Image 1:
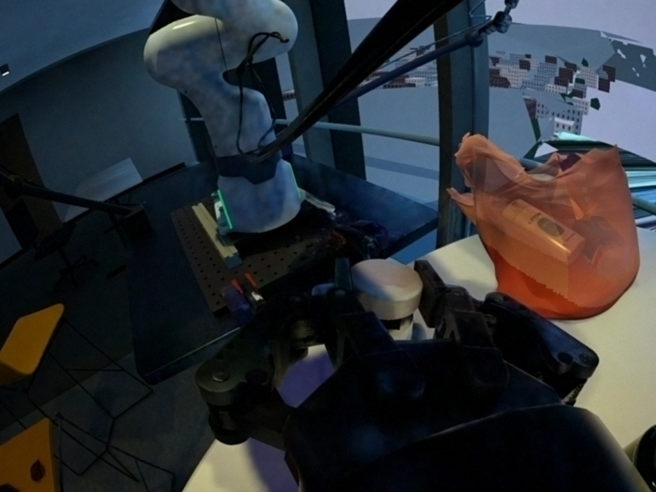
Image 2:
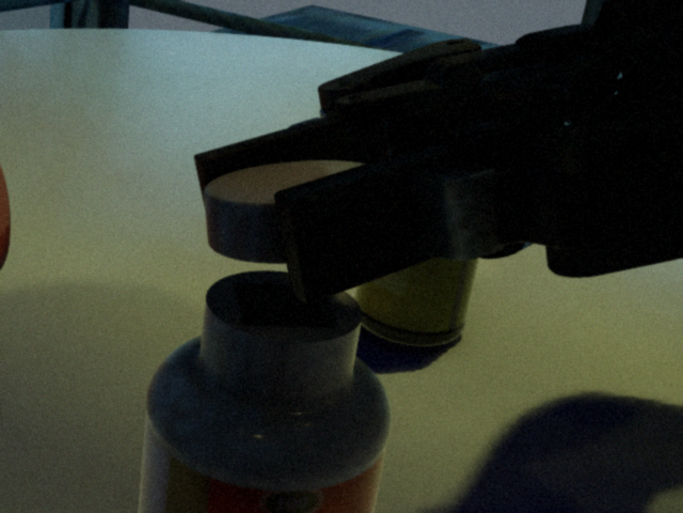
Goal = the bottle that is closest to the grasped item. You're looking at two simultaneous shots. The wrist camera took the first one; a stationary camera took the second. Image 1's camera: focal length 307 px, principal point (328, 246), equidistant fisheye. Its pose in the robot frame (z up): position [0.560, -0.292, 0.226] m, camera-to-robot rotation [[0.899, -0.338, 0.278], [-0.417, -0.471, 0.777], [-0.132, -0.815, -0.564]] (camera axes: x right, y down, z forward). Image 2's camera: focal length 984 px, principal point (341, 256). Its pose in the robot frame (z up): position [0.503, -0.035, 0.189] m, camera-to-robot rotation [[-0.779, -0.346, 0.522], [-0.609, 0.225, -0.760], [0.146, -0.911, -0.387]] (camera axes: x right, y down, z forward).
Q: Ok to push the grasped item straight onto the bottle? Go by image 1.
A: No. Swing the grasped item's back end 9° left and 9° to the near side, pivoting on its lower end. Move the grasped item 1.7 mm to the far side. Then slide it straight on.
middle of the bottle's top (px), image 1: (383, 314)
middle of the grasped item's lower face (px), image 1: (382, 296)
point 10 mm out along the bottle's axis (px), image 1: (383, 302)
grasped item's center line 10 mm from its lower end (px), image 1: (385, 280)
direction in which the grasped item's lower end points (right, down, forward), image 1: [-0.05, 0.89, 0.45]
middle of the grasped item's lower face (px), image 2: (301, 235)
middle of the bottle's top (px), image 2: (284, 304)
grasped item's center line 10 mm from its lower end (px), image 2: (298, 190)
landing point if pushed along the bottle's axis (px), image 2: (291, 304)
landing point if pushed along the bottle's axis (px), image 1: (383, 316)
